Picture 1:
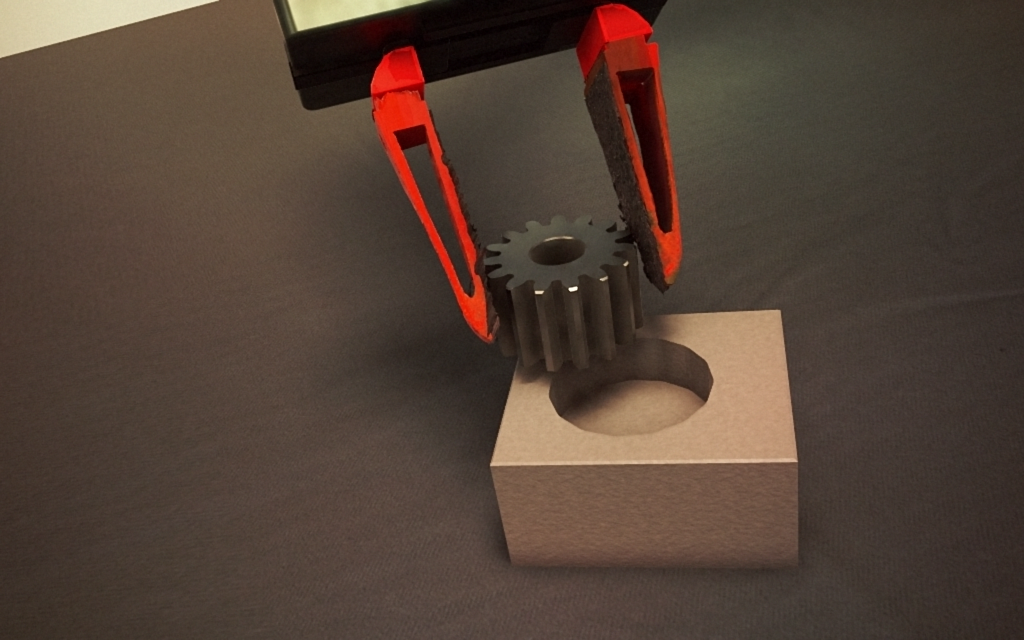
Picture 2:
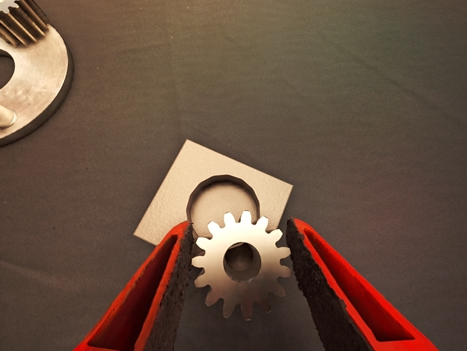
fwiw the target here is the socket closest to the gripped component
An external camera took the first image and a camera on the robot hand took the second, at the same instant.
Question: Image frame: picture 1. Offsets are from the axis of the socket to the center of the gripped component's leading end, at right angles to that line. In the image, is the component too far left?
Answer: Yes
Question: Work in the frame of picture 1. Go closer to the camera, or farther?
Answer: Closer.
